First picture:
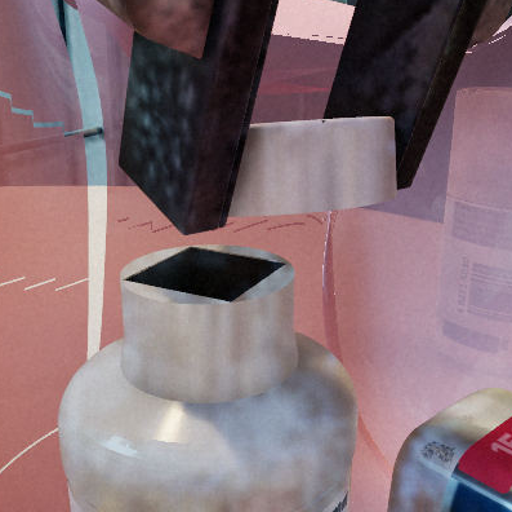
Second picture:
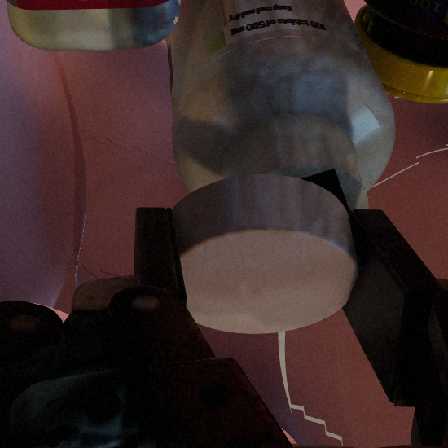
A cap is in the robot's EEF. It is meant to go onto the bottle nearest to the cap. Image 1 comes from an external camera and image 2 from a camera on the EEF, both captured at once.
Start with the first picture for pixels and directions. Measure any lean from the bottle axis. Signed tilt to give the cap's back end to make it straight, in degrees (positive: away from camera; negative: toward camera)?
-8°

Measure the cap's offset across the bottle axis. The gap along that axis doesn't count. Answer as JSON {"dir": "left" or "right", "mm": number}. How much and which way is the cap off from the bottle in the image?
{"dir": "right", "mm": 13.4}

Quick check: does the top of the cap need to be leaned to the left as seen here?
No.

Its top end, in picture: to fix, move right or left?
right

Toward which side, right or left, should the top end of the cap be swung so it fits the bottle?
right

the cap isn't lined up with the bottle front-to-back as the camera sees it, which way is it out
back, away from the camera

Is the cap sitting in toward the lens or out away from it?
out

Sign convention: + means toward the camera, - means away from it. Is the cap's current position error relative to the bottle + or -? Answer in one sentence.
The error is -.
